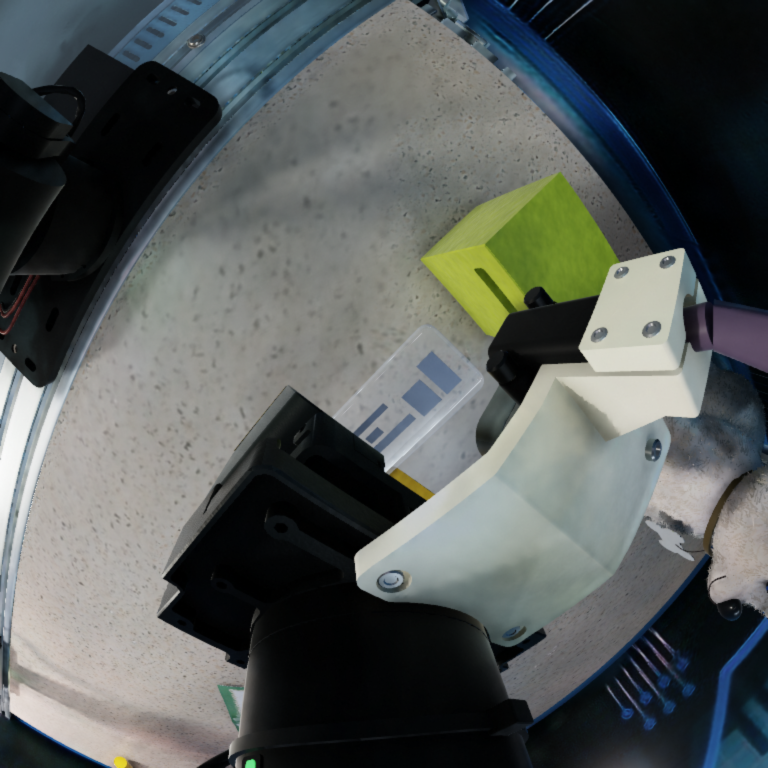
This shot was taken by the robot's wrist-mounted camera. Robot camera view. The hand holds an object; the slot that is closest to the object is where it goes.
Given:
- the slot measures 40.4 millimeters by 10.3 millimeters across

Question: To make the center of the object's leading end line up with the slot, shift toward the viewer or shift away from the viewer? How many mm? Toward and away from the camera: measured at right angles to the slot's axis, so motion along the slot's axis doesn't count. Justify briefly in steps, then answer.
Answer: Leading end at (459, 350), slot at (506, 303)
Gap along the axis ≈ 30.6 mm
Pushed straight in, it lands at (508, 299)
Its miss has a component of 4.4 px toward the viewer
Scale that way ≈ 0.75 px/mm
Offset = 4.4 / 0.75 = 5.9 mm
Final answer: away, 5.9 mm

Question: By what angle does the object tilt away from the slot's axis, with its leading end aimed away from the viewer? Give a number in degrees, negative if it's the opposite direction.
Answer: -10
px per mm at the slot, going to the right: 2.3
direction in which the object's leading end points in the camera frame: [0.68, -0.70, -0.23]
